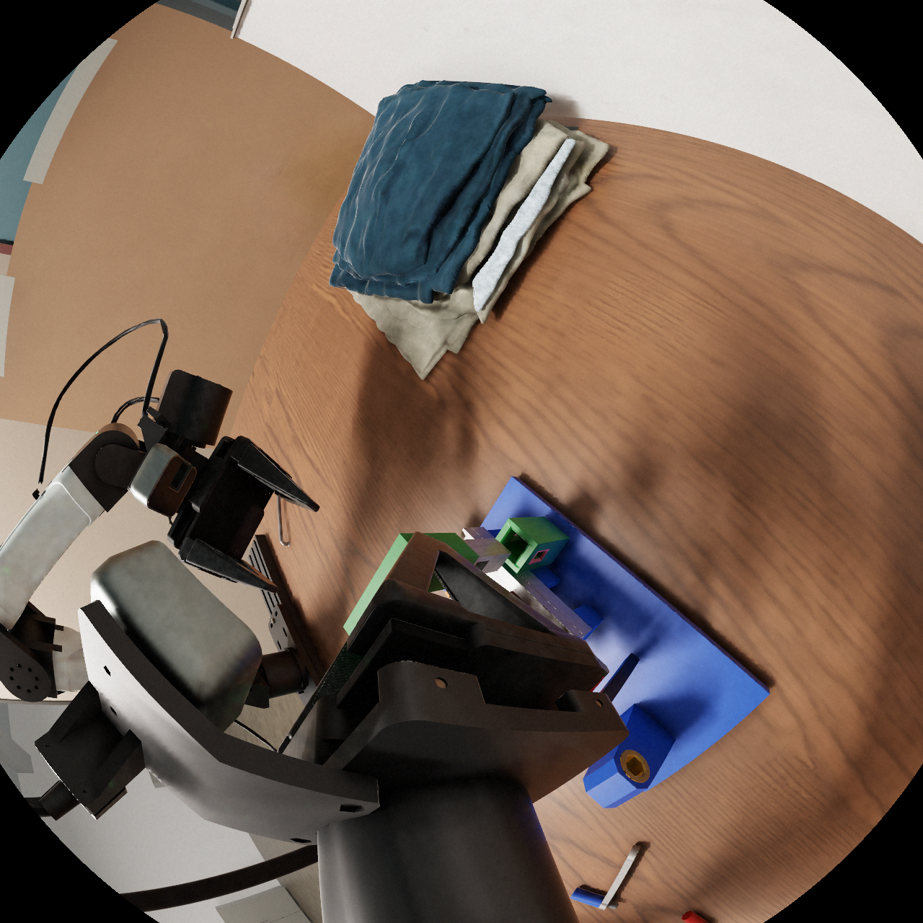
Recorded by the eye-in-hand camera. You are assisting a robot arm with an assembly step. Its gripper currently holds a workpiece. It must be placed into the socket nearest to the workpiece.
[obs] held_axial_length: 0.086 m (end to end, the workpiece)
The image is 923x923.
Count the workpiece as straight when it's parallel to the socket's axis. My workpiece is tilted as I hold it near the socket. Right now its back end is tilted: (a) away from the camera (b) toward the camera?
b
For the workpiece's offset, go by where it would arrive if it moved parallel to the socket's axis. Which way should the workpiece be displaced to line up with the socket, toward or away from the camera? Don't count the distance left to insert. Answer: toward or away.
toward
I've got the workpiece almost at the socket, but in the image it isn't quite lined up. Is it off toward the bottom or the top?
bottom
